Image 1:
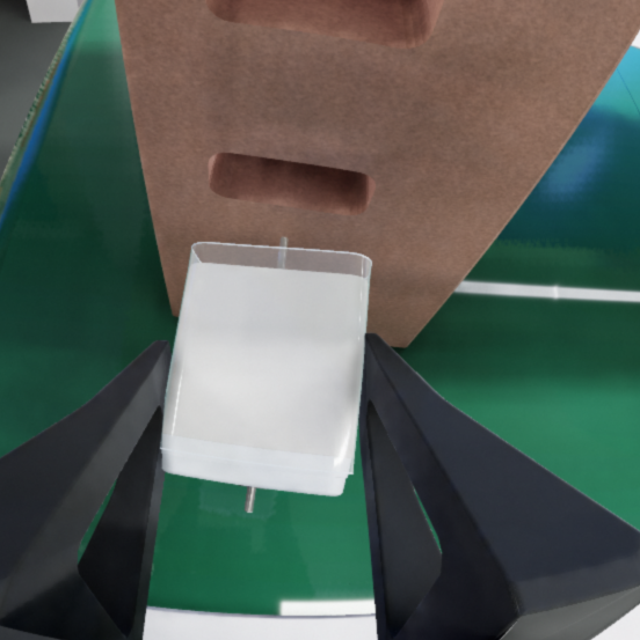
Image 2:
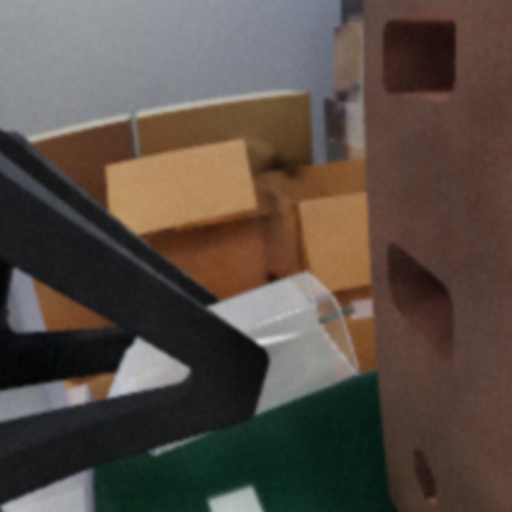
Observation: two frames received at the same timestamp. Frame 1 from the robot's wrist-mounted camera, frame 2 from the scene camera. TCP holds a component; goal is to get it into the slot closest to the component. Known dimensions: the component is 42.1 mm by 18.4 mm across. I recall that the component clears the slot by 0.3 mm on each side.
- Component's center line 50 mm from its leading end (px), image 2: (155,384)
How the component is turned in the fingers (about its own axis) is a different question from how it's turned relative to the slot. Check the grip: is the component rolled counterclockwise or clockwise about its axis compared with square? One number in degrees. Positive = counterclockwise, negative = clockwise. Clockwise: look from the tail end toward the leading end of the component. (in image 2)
7
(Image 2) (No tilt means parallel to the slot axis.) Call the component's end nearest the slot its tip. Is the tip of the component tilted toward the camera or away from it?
toward
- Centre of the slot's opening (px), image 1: (290,185)
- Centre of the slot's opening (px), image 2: (416,296)
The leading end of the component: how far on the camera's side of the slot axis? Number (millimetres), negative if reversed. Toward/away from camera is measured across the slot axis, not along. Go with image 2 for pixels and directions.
0.2
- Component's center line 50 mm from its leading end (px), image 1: (256,450)
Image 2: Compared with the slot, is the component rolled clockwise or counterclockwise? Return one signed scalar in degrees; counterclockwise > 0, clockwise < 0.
10
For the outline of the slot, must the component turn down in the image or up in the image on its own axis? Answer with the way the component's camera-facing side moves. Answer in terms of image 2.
Down
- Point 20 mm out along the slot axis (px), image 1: (281,251)
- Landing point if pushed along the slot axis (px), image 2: (416,296)
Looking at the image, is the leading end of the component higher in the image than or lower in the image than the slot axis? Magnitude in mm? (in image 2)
Lower, 0.1 mm
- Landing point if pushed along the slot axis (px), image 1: (291,185)
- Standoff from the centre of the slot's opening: 16.0 mm
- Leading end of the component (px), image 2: (354,308)
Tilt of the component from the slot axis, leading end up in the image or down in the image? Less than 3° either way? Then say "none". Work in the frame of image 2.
Up
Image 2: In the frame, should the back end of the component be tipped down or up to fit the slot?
up
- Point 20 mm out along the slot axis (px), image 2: (337,311)
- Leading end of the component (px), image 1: (284,237)
